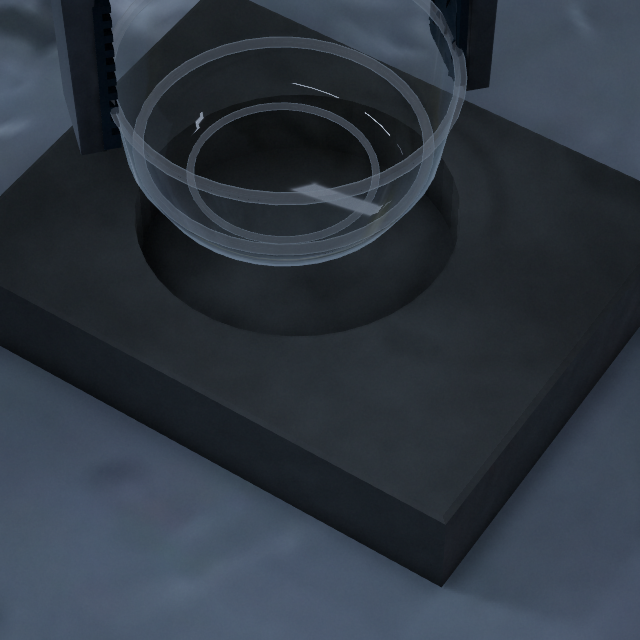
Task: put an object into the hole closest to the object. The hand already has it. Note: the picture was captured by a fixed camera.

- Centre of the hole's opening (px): (297, 210)
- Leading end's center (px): (283, 176)
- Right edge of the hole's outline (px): (461, 207)
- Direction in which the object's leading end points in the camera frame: [-0.02, 0.65, 0.76]
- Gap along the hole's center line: 2.3 mm
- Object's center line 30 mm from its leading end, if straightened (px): (281, 86)
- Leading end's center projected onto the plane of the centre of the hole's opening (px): (283, 183)
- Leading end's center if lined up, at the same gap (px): (297, 203)

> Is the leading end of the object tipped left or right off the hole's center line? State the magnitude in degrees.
Left, 1 deg

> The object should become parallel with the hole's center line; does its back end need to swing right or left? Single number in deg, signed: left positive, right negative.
1

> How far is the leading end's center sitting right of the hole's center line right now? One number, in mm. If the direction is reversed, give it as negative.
-3.3

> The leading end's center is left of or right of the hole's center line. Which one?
Left

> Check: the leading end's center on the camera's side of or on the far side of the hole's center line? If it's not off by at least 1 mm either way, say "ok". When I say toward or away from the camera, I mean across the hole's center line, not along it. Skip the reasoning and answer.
Far side
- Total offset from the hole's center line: 9.4 mm
